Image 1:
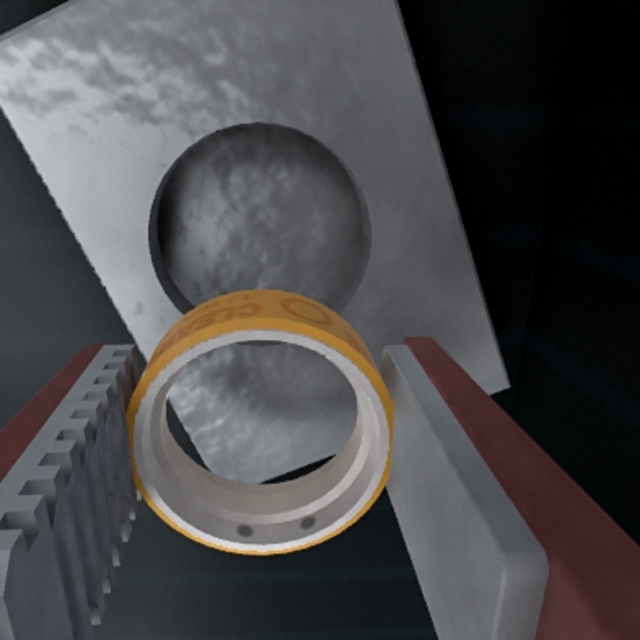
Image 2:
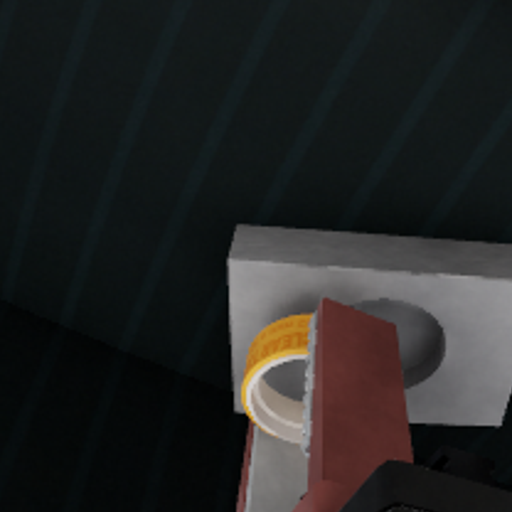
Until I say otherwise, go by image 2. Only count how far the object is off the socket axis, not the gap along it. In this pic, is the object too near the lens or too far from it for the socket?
Too near

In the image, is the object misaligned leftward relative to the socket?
Yes

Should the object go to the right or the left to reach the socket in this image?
The right
